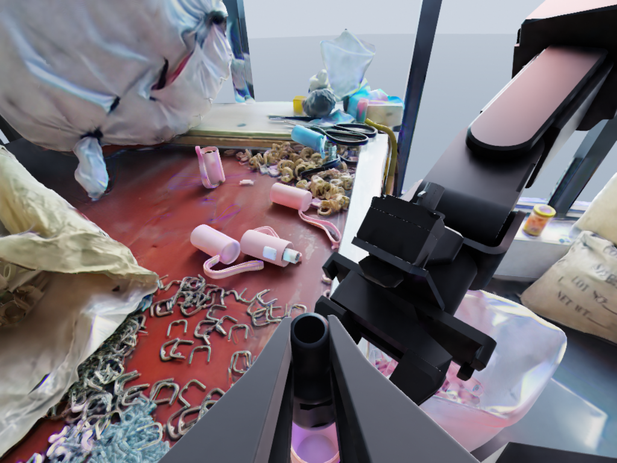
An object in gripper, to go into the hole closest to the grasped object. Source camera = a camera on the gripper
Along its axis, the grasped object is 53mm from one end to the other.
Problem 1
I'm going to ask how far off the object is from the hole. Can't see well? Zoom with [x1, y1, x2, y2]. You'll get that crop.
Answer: [220, 253, 430, 463]
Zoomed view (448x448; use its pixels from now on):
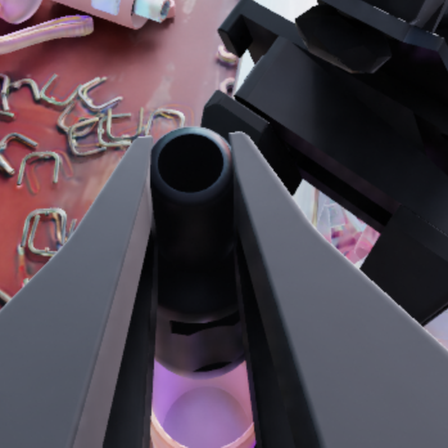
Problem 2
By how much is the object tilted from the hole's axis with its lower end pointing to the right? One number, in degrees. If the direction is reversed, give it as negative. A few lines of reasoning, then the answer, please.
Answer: Lower end at (200, 305)
50 mm back along its center line: (191, 171)
If it were straight, that would be at (195, 176)
The difference has a component of 4.4 px to the left
At about 6.23 px/mm, that's 4.4 / 6.23 = 0.7 mm
Its rear end leans asin(0.7 / 50) = 1° that way, so its lower end points to the right
=> +1
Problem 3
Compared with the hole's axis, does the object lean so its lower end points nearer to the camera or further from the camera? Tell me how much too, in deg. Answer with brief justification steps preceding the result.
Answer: If it were straight, the object would be seen about 21° from end-on
It's seen about 22° from end-on
Its rear end leans 22 - 21 = 1° further from the camera, so its lower end points nearer to the camera
=> 1° nearer
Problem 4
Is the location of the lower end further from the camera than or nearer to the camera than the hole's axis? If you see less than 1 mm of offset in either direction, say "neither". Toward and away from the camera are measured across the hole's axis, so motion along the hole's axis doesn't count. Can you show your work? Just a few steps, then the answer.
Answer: Lower end at (200, 305), hole at (204, 376)
Gap along the axis ≈ 31.3 mm
Pushed straight in, it lands at (202, 358)
Its miss has a component of 18.4 px further from the camera
Scale that way ≈ 4.81 px/mm
Offset = 18.4 / 4.81 = 3.8 mm
=> further
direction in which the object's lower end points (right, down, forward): [0.04, 0.79, 0.62]
